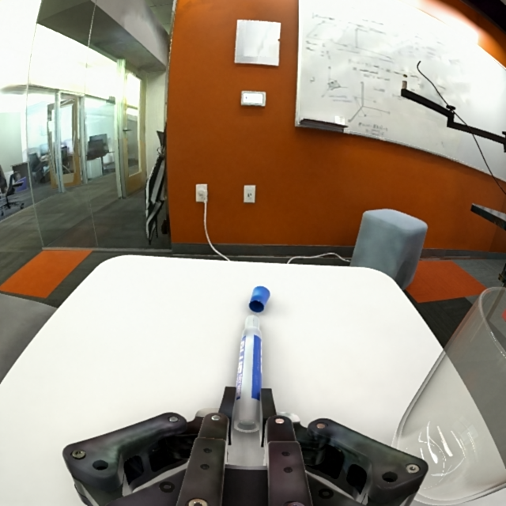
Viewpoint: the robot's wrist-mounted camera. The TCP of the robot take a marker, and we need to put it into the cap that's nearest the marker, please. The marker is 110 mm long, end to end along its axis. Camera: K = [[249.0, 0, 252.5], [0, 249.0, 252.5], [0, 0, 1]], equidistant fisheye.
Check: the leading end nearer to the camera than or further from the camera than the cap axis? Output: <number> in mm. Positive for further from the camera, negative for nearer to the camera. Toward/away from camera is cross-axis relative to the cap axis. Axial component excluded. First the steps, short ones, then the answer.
Leading end at (252, 320), cap at (256, 306)
Gap along the axis ≈ 17.1 mm
Pushed straight in, it lands at (256, 309)
Its miss has a component of 2.9 px further from the camera
Scale that way ≈ 0.78 px/mm
Offset = 2.9 / 0.78 = 3.7 mm
Answer: +3.7
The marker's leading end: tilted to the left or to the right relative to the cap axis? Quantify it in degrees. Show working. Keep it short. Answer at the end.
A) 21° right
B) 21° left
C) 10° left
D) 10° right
Leading end at (252, 320)
50 mm back along its center line: (250, 358)
If it were straight, that would be at (237, 359)
The difference has a component of 11.5 px to the right
At about 1.29 px/mm, that's 11.5 / 1.29 = 8.9 mm
Its rear end leans asin(8.9 / 50) = 10° that way, so its leading end points to the left
Answer: C
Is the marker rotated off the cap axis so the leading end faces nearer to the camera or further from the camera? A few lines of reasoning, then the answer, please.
Leading end at (252, 320)
50 mm back along its center line: (250, 358)
If it were straight, that would be at (237, 359)
The difference has a component of 5.0 px nearer to the camera
At about 0.79 px/mm, that's 5.0 / 0.79 = 6.3 mm
Its rear end leans asin(6.3 / 50) = 7° that way, so its leading end points further from the camera
Answer: Further
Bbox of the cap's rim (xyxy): [249, 300, 263, 312]
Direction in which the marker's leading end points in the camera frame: [0.03, -0.36, 0.93]
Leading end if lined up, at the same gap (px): (252, 317)
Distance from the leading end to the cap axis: 3.9 mm
